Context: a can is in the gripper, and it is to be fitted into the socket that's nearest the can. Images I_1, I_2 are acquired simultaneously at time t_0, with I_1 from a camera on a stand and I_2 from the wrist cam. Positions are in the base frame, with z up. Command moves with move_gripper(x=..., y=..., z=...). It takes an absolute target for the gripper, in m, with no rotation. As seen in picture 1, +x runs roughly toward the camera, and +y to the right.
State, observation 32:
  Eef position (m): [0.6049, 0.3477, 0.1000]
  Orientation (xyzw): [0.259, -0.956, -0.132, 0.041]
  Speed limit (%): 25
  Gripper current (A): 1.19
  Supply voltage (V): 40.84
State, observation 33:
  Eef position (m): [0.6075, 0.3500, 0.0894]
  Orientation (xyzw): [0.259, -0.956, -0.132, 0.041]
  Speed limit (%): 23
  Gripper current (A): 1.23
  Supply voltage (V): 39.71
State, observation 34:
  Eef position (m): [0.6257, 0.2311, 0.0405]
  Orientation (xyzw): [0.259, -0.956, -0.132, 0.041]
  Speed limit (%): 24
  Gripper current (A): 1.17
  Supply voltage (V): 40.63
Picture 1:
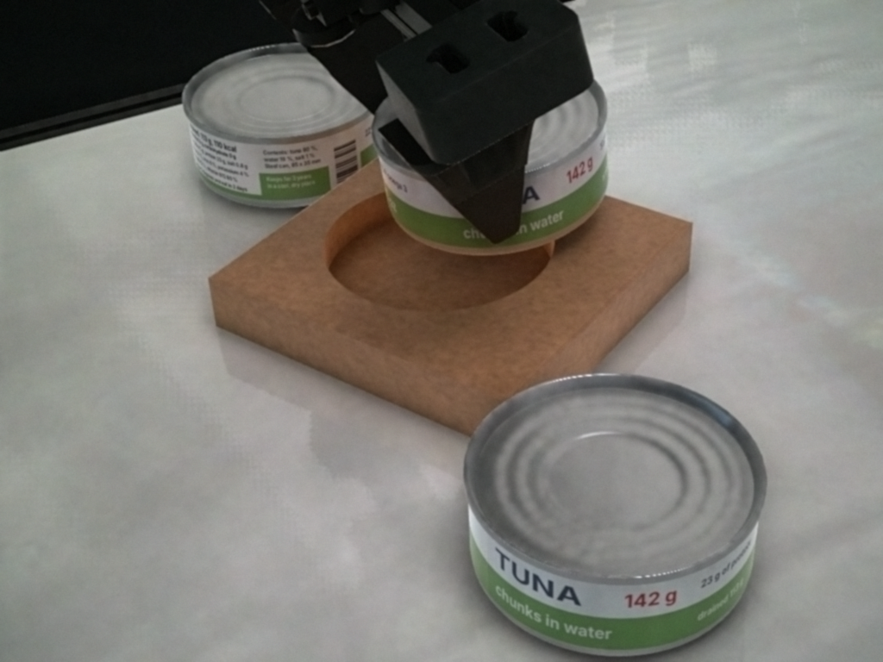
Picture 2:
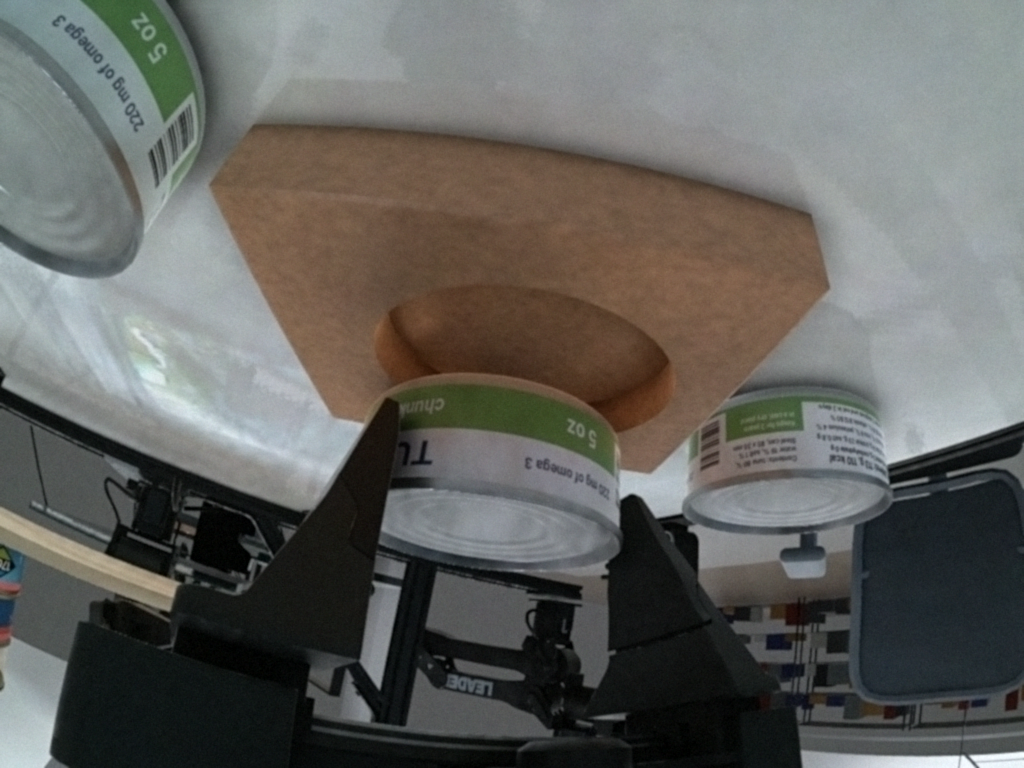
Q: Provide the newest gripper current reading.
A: 1.17 A

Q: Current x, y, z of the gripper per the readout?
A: [0.6257, 0.2311, 0.0405]

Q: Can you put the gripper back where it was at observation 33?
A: move_gripper(x=0.6075, y=0.3500, z=0.0894)
